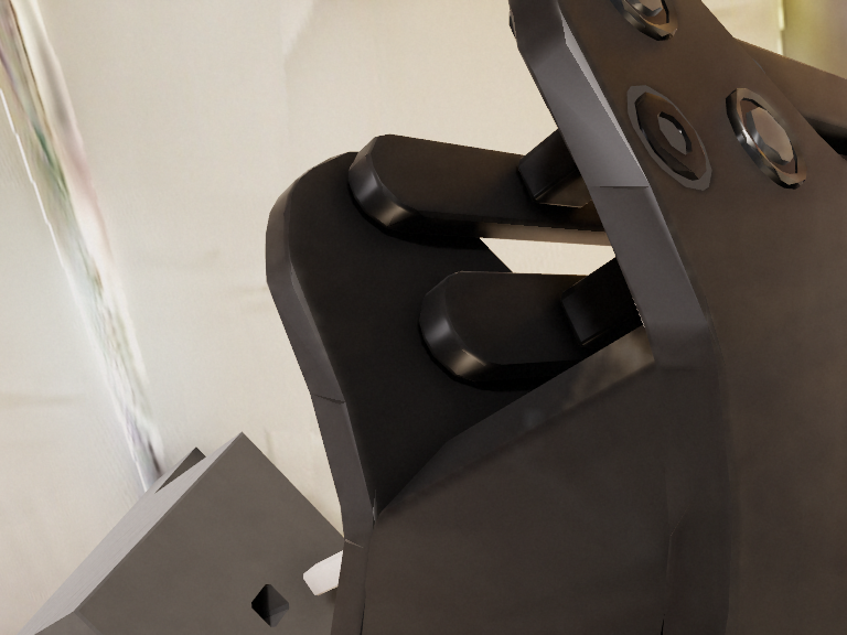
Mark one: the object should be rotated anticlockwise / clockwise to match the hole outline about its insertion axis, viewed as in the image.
anticlockwise
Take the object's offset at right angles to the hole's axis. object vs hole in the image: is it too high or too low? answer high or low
high
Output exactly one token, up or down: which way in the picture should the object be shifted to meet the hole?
down
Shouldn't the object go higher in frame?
No
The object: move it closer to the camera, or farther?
Closer
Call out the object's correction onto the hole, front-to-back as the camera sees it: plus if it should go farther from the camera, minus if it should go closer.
-1.8 mm
